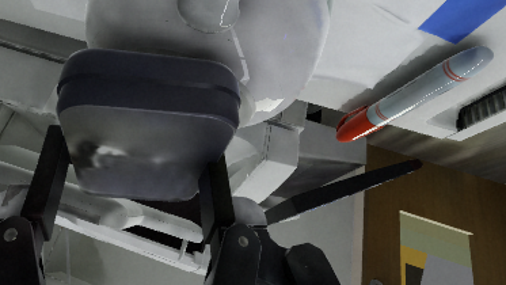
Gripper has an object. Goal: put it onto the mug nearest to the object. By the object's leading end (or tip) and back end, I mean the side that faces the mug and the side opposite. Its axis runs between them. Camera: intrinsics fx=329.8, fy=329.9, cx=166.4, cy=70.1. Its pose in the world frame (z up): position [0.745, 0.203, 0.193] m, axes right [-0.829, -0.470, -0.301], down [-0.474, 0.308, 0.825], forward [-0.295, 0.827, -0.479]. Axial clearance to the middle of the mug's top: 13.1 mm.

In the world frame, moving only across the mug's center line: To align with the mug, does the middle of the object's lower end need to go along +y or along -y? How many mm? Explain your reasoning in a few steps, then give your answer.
Move right ≈ 9.6 mm, along [-0.93, -0.36, 0.00]
Move to the far side ≈ -4.3 mm, along [-0.36, 0.93, 0.00]
y: 9.6 × -0.36 + -4.3 × 0.93 = -7.5 mm
Answer: 7.5 mm -y
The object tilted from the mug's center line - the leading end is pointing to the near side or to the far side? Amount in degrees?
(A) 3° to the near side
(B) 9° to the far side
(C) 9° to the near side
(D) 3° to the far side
B
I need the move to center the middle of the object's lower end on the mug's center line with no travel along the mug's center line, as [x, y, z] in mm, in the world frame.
[-7.4, -7.4, 0.0]
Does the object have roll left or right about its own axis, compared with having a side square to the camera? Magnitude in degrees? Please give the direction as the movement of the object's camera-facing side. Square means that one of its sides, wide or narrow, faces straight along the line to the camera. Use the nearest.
3° right
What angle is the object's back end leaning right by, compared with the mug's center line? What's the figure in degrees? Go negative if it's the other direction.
15
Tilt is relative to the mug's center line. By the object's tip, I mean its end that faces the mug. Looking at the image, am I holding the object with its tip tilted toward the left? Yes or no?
Yes
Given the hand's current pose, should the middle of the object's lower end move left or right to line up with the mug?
Right
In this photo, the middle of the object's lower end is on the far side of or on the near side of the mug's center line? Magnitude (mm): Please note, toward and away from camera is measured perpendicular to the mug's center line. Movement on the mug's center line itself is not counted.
4.3 mm to the far side
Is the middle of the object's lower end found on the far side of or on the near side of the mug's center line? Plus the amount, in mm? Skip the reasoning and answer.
4.3 mm to the far side
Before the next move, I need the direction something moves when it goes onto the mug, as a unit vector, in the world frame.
[0.00, 0.00, -1.00]
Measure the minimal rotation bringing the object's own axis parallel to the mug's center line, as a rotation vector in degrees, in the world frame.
[-14, 11, 0]
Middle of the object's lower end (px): (145, 121)
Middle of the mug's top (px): (176, 99)
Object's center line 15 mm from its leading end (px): (143, 154)
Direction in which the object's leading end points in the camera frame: [0.02, -0.81, 0.59]
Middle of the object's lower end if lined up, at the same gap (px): (167, 125)
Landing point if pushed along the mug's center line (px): (155, 95)
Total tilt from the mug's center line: 18°
